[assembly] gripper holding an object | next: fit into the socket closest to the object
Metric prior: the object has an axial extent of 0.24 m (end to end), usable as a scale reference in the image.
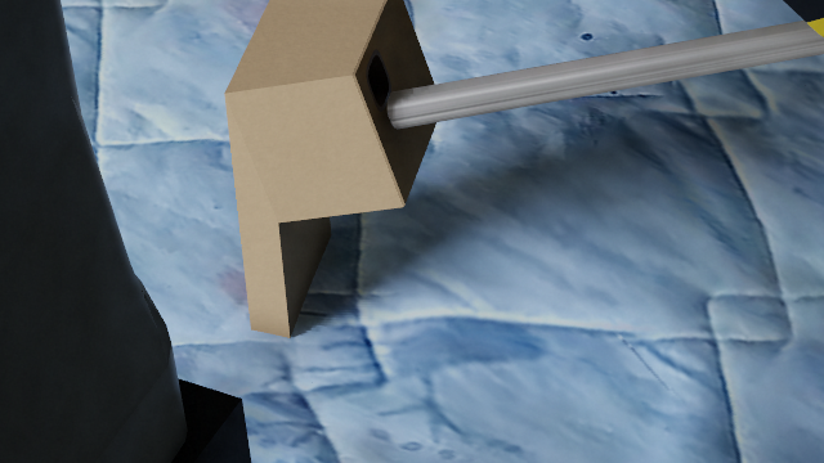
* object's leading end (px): (391, 111)
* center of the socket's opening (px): (378, 80)
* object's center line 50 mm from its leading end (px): (609, 73)
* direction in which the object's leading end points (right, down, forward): [-0.93, 0.15, 0.33]
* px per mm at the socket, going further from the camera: 1.7
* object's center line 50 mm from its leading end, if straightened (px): (607, 81)
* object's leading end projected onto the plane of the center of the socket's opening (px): (385, 111)
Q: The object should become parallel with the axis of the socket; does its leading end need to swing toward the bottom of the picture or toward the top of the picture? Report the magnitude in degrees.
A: up, 2°
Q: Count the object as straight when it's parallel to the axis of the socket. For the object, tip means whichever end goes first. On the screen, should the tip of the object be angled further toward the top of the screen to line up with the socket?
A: Yes
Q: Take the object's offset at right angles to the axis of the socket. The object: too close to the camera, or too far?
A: Too far
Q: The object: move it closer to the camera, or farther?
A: Closer
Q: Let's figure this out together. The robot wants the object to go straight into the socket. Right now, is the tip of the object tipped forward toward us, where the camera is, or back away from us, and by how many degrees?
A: Forward toward us, 2 degrees.
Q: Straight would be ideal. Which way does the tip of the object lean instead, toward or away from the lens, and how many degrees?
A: Toward the lens, 2°
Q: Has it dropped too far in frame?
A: Yes
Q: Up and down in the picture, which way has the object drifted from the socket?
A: Down
